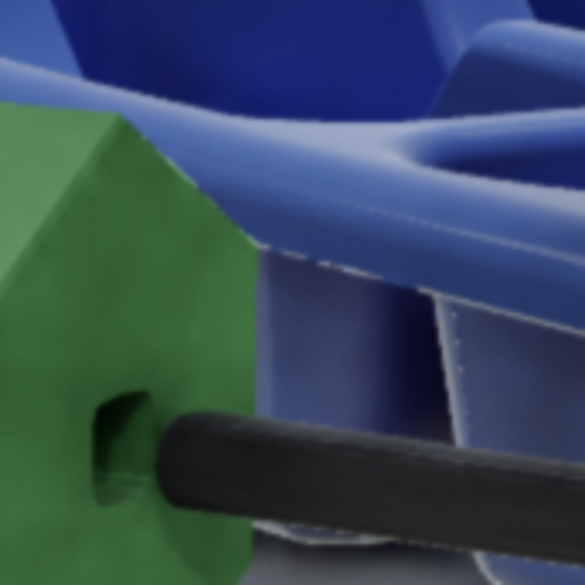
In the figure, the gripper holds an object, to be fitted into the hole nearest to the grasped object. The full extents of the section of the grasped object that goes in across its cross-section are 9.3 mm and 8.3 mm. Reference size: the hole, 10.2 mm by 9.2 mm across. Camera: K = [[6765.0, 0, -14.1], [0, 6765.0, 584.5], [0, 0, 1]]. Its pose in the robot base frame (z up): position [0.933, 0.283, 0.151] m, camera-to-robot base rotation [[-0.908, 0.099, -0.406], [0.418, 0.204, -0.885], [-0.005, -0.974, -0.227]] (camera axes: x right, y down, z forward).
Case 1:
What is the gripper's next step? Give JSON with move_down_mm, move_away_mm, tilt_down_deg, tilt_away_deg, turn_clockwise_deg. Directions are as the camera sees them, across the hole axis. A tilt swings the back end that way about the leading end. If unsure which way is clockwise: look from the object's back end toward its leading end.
{"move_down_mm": -0.1, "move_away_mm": -4.9, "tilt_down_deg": -2, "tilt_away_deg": -1, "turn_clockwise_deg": -6}

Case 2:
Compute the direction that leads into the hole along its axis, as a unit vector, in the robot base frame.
[0.58, -0.81, 0.00]

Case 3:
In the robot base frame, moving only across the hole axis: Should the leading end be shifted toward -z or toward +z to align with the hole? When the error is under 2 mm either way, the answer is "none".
none

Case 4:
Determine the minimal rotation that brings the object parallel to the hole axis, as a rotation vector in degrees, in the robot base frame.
[2, 1, 0]

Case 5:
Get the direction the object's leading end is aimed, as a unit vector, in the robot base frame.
[0.58, -0.81, 0.04]
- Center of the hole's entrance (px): (122, 448)
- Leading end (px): (172, 455)
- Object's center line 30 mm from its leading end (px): (497, 505)
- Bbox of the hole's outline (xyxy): [92, 389, 151, 507]
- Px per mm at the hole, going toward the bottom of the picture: 12.1
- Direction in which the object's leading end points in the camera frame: [-0.87, -0.15, 0.47]
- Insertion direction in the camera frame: [-0.87, -0.11, 0.48]
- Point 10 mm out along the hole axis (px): (228, 460)
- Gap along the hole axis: 2 mm
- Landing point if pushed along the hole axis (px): (149, 452)
